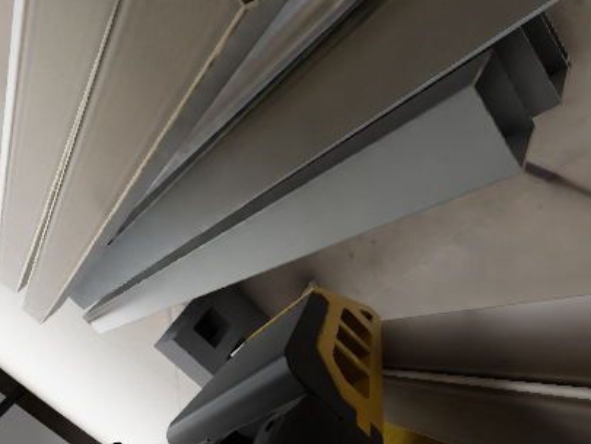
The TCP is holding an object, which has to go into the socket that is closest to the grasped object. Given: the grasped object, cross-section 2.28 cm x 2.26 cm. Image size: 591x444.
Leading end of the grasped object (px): (249, 356)
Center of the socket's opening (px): (244, 356)
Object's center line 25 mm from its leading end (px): (255, 356)
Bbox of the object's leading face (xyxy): [230, 336, 268, 376]
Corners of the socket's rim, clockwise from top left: (242, 335), (262, 354), (247, 378), (226, 359)
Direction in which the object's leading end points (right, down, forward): [-0.26, 0.18, 0.95]
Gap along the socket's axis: 8 mm
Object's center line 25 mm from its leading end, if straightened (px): (265, 353)
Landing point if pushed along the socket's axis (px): (244, 357)
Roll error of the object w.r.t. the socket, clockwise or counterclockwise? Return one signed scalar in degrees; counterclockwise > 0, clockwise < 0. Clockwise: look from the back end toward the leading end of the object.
-10.1
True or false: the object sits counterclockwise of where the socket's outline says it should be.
False.
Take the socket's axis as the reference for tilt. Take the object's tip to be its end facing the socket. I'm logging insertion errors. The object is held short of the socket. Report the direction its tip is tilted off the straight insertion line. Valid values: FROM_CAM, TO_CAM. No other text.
FROM_CAM
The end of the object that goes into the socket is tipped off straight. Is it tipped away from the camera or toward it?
away
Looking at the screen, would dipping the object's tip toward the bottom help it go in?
Yes
